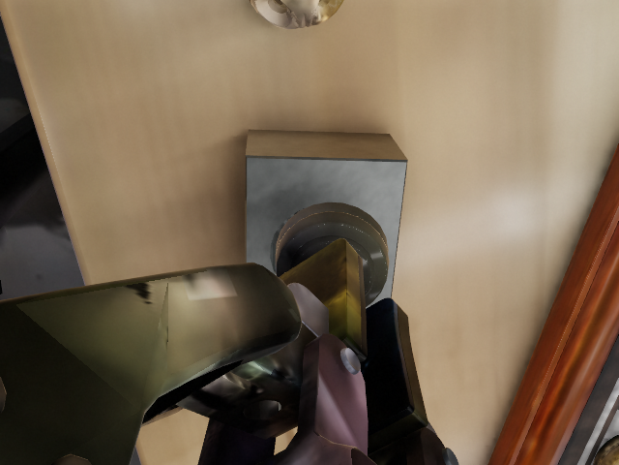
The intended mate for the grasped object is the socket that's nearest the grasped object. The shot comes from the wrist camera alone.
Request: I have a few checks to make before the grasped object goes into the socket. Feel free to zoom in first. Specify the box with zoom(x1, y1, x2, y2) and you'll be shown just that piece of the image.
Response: zoom(200, 90, 460, 350)
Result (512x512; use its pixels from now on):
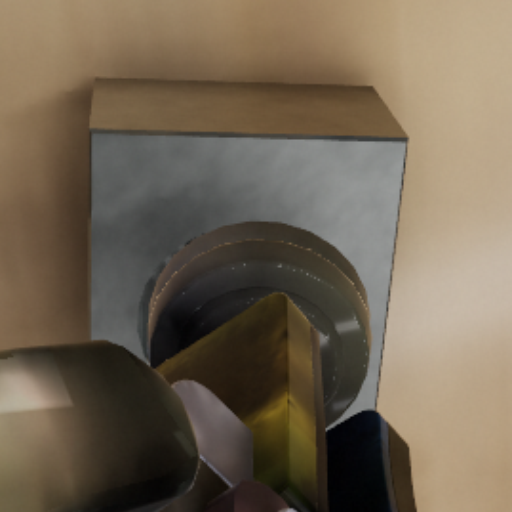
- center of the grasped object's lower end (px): [259, 321]
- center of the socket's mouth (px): [238, 321]
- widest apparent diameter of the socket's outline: 202 px
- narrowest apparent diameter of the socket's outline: 180 px
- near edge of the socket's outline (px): [219, 229]
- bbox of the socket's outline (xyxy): [137, 227, 338, 408]
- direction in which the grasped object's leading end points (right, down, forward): [0.03, -0.47, 0.88]
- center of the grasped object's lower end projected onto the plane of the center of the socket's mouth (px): [244, 256]

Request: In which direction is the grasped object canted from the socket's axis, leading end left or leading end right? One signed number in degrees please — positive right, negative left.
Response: 6

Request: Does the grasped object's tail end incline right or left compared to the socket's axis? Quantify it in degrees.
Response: 6° left

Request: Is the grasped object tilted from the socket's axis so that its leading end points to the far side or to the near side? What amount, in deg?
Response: 2° to the near side

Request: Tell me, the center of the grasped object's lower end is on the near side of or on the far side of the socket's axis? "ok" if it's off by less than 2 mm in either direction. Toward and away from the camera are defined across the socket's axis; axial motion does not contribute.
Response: near side

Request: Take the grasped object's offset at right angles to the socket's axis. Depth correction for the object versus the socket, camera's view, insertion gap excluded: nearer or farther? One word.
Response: farther

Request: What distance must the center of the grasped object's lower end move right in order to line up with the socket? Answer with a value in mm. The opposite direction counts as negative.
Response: -3.1

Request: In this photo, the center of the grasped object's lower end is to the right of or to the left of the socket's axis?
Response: right
